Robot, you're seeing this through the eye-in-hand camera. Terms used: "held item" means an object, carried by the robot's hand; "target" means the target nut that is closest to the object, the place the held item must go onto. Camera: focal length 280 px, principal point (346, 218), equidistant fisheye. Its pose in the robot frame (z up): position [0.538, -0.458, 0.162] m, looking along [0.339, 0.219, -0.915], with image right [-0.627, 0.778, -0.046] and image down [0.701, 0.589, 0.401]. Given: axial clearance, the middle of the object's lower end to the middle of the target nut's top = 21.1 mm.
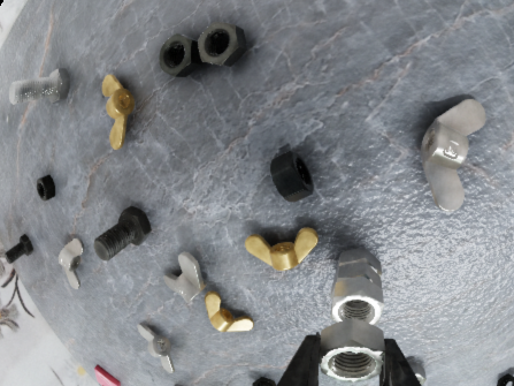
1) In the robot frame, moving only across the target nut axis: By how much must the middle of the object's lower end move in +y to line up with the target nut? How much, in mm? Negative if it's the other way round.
4.1
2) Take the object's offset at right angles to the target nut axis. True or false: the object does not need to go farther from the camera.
False
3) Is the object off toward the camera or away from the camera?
toward the camera
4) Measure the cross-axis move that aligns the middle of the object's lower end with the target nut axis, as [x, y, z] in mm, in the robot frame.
[3.0, 4.1, 0.0]
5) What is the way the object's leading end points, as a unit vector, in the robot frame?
[0.01, -0.02, -1.00]
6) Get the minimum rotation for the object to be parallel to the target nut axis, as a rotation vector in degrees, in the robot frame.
[1, 1, 0]
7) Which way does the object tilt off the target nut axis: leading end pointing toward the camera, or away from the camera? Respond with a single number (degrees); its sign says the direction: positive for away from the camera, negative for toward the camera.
0
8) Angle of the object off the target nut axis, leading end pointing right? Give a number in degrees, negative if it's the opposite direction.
-1
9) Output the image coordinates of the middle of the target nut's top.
(356, 313)
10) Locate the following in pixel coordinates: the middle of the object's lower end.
(352, 339)
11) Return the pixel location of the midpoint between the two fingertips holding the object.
(352, 351)
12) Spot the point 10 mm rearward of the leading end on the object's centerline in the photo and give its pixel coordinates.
(352, 359)
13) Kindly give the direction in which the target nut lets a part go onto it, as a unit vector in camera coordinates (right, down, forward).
[0.05, -0.40, 0.91]
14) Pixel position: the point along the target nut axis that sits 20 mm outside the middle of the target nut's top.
(355, 345)
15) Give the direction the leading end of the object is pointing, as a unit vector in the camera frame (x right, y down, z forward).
[0.02, -0.40, 0.92]
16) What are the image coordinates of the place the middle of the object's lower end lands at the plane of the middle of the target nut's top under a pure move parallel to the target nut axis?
(353, 305)
